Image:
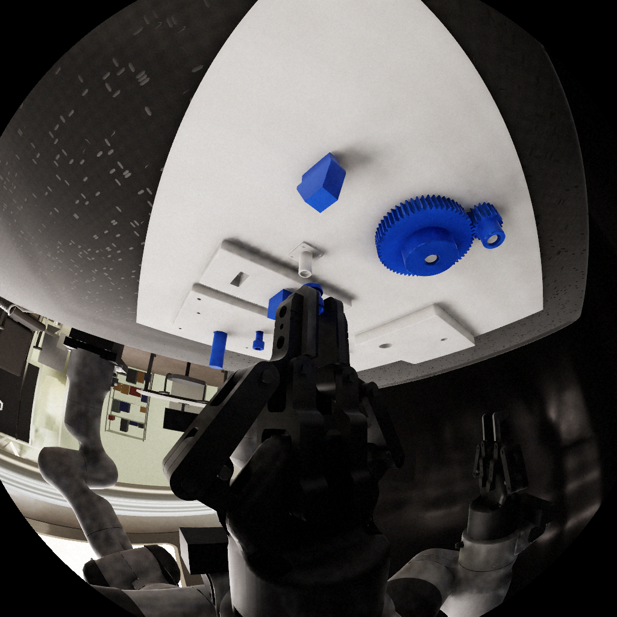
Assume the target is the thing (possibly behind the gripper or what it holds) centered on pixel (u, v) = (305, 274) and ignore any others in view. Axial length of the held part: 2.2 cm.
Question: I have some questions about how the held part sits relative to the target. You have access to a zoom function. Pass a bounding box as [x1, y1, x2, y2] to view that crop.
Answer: [260, 240, 360, 340]
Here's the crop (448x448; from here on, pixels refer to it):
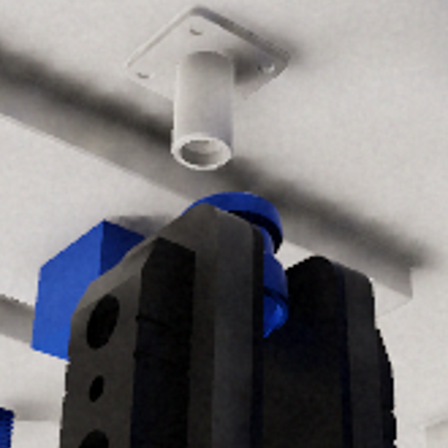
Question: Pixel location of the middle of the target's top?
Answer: (202, 153)
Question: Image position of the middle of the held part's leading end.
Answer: (228, 224)
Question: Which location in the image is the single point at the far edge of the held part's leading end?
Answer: (227, 256)
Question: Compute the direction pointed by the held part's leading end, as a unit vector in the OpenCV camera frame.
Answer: [-0.08, -0.82, 0.57]
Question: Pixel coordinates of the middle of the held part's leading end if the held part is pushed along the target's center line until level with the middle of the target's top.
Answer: (229, 146)
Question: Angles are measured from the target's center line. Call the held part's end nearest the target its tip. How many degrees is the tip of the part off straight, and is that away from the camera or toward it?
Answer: 7°, away from the camera
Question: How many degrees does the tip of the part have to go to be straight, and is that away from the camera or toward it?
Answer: 7°, toward the camera
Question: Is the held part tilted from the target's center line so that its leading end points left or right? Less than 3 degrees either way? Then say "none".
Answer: Left
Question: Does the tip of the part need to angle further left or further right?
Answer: Further right
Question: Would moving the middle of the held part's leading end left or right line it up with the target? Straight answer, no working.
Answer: Left
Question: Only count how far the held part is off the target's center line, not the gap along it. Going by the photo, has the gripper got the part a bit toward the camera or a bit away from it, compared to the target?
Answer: A bit toward the camera, 1.8 mm.
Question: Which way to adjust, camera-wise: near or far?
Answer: Far.
